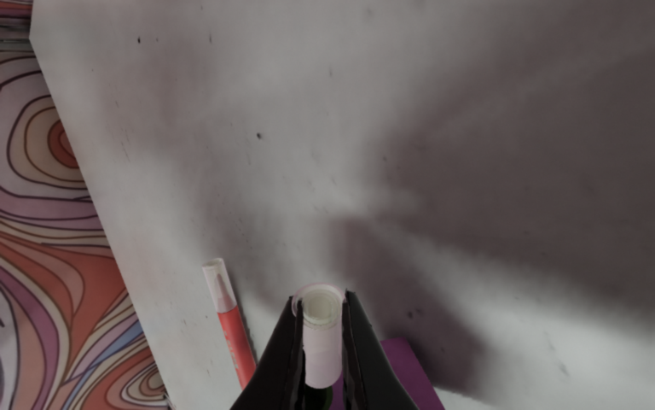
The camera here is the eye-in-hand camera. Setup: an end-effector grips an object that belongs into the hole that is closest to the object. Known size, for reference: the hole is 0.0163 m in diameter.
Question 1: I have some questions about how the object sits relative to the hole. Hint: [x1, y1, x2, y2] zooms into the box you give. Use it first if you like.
[230, 210, 430, 410]
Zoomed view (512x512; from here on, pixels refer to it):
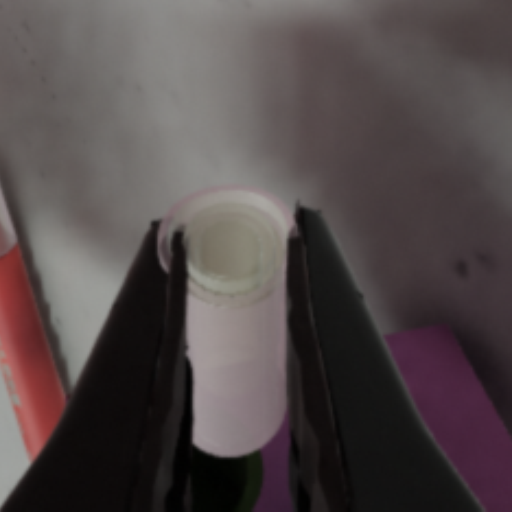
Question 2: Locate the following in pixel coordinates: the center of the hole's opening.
(186, 470)
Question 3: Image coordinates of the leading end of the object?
(230, 396)
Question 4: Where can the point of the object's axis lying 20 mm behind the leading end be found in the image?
(229, 319)
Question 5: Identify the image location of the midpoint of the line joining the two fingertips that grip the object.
(233, 248)
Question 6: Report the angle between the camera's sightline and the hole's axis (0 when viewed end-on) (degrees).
35
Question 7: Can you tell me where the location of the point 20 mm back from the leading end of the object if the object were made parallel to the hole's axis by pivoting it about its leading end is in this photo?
(229, 284)
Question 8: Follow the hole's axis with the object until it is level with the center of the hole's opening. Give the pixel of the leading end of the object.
(230, 438)
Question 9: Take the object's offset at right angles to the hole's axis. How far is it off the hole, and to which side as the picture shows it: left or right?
6 mm to the right
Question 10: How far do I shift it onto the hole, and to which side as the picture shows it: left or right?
6 mm to the left
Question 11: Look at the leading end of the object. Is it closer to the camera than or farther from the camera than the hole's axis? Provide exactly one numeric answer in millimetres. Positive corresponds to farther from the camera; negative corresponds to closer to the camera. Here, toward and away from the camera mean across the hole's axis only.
4
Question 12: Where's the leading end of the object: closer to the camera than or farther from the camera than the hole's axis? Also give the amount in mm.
4 mm farther
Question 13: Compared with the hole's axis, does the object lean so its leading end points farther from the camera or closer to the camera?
farther
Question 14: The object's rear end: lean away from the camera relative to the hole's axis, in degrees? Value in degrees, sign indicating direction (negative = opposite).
-14
